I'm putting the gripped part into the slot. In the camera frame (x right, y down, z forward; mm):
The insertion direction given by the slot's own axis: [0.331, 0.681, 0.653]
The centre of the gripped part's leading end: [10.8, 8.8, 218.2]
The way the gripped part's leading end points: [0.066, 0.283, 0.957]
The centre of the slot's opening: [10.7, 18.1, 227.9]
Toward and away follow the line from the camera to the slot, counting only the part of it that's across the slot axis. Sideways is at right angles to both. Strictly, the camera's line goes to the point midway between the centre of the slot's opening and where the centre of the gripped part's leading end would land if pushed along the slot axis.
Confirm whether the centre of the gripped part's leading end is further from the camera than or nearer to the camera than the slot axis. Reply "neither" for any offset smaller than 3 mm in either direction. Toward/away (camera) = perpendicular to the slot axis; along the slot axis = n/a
neither
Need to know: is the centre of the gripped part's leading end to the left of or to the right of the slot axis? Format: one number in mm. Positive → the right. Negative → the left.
4.2
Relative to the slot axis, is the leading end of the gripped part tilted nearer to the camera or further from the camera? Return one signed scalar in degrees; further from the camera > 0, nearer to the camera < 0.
33
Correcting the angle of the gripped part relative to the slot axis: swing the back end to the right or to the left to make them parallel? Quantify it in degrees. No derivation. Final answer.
left, 4°
